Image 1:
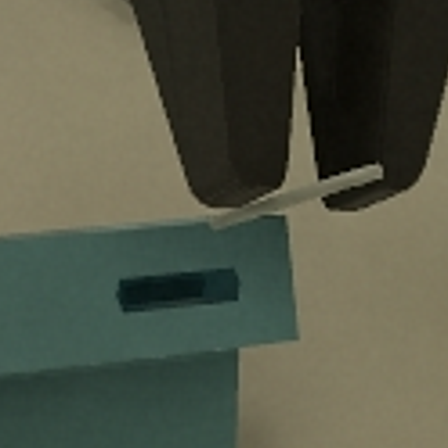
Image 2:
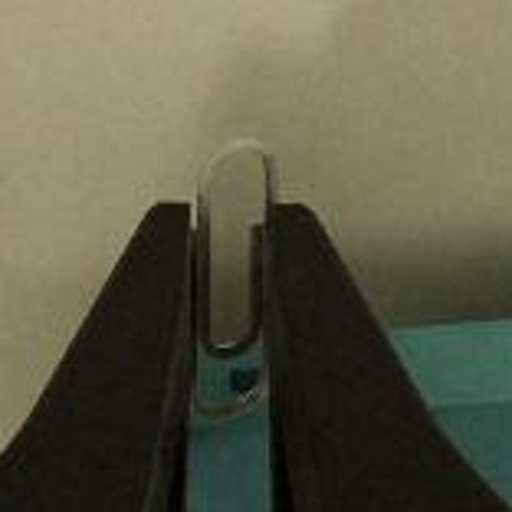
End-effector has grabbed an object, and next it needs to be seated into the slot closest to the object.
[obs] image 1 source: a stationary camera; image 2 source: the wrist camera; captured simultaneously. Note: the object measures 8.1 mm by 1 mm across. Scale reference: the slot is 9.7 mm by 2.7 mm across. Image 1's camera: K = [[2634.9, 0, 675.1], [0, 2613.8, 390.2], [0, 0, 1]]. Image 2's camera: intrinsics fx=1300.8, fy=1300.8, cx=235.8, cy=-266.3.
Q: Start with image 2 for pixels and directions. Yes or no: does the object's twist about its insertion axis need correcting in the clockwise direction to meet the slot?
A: Yes

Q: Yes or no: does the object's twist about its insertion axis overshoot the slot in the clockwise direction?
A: No

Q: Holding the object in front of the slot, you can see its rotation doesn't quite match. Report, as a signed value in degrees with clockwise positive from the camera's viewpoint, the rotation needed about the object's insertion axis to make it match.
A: +12 degrees

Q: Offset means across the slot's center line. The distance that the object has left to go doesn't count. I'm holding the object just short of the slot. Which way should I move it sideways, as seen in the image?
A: Right.

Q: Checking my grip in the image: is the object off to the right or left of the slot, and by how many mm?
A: Left, 5 mm

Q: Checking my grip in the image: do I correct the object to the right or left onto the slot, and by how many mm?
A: Right, 5 mm

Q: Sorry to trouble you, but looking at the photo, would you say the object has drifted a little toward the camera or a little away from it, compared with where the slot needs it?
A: toward

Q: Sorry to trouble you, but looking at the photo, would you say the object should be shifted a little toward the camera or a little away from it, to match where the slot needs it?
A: away

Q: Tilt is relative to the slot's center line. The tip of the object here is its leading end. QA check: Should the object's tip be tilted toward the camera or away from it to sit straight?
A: The tip should be tilted 5° toward the camera.

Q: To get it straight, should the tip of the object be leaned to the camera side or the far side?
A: Lean it 5° to the camera side.

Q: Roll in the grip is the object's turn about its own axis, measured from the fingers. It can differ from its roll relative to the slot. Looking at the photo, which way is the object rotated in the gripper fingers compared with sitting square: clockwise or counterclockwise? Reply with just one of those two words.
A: counterclockwise
